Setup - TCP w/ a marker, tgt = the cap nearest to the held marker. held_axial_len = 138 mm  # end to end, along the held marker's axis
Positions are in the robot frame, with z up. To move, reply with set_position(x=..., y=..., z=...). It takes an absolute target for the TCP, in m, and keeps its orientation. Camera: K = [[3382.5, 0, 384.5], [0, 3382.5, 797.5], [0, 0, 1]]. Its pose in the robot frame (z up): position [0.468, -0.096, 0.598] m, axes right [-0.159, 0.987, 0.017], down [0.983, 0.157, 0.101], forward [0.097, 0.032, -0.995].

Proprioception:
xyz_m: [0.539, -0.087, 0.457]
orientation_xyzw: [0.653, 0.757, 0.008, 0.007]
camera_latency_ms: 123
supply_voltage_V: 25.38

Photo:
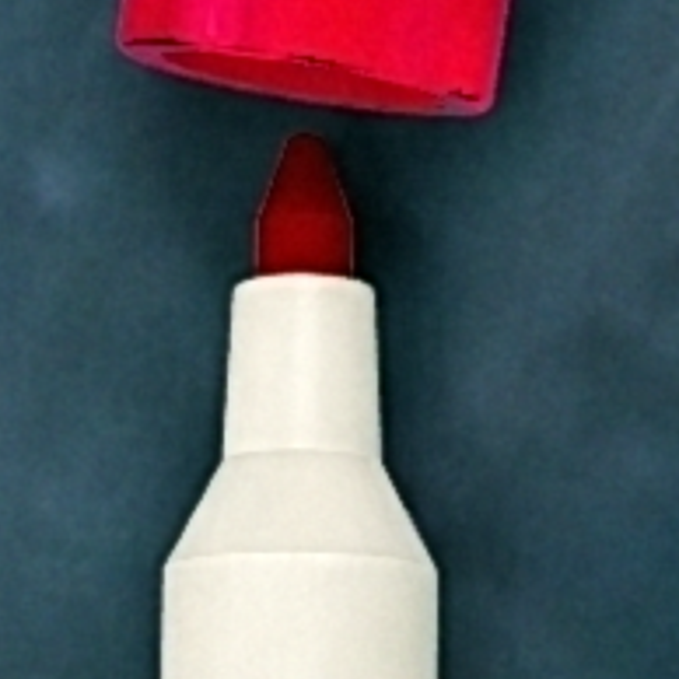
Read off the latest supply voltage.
25.38 V
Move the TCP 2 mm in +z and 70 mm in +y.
set_position(x=0.539, y=-0.017, z=0.459)
